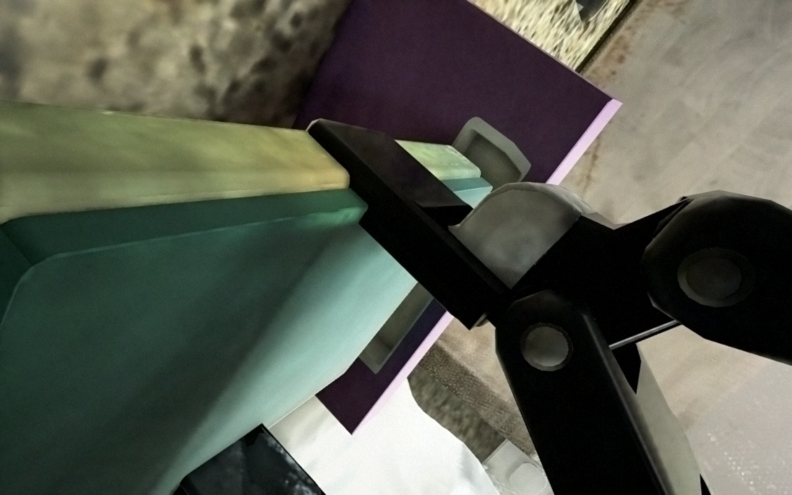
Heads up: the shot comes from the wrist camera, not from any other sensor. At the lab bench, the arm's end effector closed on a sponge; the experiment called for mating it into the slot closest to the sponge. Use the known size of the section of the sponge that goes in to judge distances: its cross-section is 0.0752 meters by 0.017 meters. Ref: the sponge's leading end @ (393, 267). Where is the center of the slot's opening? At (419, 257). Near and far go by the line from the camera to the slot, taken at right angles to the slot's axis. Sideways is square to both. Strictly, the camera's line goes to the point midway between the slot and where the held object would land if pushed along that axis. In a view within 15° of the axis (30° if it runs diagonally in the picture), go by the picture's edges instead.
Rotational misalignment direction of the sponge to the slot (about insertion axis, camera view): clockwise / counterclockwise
clockwise

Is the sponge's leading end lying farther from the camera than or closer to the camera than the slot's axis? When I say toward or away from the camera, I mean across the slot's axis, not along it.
Farther

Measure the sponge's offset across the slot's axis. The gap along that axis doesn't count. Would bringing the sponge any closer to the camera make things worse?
No

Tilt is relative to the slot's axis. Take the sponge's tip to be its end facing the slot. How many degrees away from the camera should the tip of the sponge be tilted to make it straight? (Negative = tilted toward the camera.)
-6.5°

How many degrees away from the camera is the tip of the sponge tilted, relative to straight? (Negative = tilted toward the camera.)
6.5°

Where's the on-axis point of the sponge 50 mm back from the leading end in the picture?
(289, 312)

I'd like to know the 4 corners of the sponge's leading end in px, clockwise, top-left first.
(449, 144), (497, 184), (345, 373), (308, 336)

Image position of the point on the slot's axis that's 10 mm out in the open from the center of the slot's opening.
(402, 264)

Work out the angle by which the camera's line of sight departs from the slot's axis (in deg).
30.1°

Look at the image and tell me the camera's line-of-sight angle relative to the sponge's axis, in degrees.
26.7°

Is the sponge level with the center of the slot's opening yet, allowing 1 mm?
No

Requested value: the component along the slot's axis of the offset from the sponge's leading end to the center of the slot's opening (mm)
7.0 mm

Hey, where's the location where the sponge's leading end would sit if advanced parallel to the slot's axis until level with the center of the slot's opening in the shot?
(405, 263)

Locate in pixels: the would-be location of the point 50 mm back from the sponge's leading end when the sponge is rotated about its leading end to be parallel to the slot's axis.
(269, 318)

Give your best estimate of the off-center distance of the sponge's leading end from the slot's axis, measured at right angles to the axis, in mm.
5.4 mm
